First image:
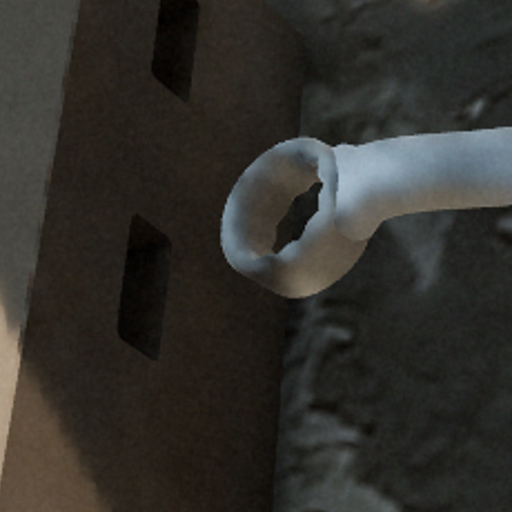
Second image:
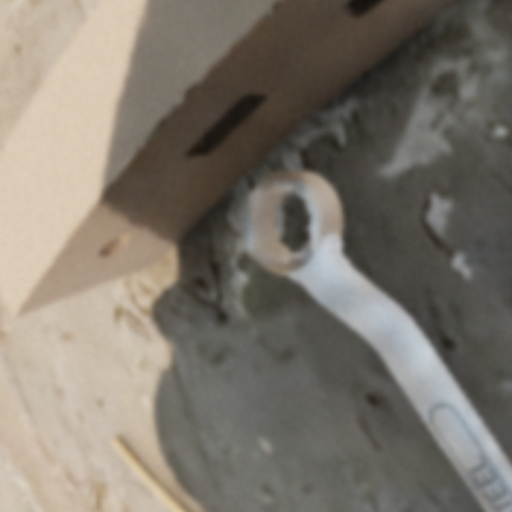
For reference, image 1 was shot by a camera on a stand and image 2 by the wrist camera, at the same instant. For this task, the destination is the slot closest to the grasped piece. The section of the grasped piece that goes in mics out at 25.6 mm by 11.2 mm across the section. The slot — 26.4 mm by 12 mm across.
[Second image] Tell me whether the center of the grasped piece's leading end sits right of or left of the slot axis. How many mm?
right, 1.7 mm
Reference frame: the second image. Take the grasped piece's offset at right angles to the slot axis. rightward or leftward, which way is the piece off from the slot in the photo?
rightward
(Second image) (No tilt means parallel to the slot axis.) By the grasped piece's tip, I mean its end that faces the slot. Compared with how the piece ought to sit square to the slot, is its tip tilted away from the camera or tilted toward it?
Away from the camera
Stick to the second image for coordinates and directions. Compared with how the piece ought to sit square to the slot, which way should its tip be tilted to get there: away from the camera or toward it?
Toward it
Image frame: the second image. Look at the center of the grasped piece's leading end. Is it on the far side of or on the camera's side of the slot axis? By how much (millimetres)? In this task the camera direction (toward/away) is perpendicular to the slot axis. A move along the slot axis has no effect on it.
camera's side, 1.9 mm
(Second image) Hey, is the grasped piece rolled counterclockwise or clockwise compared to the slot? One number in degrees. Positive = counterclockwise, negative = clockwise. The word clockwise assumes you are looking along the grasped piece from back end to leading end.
2
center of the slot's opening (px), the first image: [145, 286]
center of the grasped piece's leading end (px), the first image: [238, 244]
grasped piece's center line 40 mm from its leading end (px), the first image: [435, 154]
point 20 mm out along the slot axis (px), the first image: [236, 259]
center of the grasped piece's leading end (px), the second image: [268, 182]
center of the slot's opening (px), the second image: [225, 126]
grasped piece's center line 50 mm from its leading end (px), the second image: [370, 342]
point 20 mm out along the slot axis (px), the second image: [261, 185]
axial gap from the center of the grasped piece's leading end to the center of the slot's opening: 20.9 mm
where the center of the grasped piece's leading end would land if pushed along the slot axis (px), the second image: [229, 120]
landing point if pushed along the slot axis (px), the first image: [143, 272]
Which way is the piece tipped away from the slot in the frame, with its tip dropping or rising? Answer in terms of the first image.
dropping
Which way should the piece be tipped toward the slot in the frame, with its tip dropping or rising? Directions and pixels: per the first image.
rising
